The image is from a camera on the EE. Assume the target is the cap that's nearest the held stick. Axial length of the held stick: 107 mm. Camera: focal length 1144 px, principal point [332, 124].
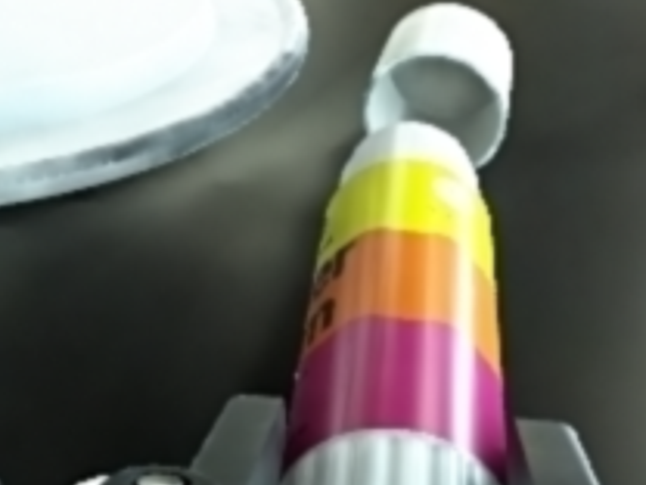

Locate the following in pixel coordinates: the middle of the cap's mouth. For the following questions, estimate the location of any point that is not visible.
[433, 116]
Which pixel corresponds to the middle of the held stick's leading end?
[409, 176]
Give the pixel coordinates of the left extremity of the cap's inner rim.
[368, 99]
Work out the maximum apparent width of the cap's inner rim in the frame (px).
134 px
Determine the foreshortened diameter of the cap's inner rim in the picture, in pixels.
119 px
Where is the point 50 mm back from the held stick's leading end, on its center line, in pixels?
[401, 332]
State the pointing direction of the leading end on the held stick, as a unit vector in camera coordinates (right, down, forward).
[0.09, -0.44, 0.89]
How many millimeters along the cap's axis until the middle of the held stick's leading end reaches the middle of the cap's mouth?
24 mm
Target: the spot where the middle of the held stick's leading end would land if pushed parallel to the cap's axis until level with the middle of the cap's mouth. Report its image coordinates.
[424, 123]
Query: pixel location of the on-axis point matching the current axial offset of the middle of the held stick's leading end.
[419, 170]
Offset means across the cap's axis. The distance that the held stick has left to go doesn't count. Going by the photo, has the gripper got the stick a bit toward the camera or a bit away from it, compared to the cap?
A bit away from the camera, 2 mm.
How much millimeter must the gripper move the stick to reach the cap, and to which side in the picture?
1 mm to the right
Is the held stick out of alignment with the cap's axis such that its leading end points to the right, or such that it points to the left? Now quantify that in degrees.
Left, 6°
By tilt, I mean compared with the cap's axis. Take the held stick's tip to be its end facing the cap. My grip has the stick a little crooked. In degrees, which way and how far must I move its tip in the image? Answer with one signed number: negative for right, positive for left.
-6°
